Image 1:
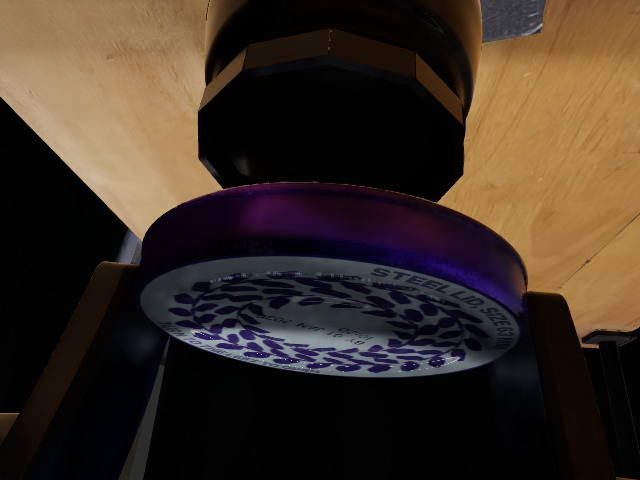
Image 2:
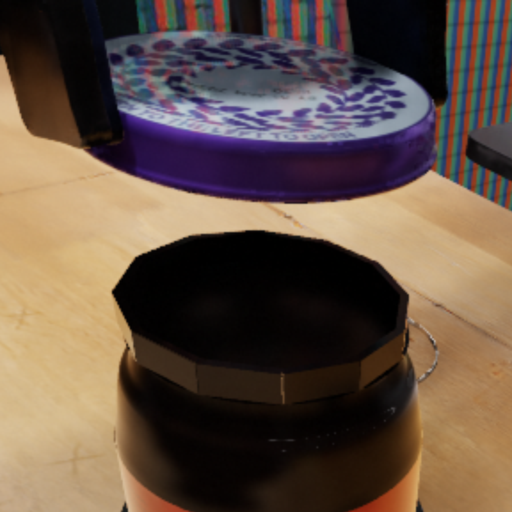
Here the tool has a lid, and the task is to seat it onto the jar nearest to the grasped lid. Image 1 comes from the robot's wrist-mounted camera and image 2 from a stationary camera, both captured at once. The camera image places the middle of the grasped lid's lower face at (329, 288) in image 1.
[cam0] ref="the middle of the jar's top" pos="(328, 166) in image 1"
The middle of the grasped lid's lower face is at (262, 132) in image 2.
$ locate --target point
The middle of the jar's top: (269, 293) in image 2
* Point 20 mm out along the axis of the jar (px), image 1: (320, 244)
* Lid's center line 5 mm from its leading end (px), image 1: (327, 314)
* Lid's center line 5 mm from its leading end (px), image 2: (261, 105)
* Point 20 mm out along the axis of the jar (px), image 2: (266, 201)
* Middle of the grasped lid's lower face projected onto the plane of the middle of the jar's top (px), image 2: (268, 281)
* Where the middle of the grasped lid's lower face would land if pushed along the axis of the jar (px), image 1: (340, 155)
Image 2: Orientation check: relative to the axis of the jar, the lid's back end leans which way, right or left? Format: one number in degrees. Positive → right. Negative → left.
-1
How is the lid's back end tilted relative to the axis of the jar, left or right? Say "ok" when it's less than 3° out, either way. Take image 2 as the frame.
ok
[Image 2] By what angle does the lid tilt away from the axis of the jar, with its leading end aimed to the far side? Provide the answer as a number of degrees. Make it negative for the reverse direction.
-1
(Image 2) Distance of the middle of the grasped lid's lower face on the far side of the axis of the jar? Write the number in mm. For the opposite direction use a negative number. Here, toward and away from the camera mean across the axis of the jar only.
5.2
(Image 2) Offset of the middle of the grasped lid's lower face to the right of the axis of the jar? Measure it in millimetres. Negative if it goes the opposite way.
-0.2
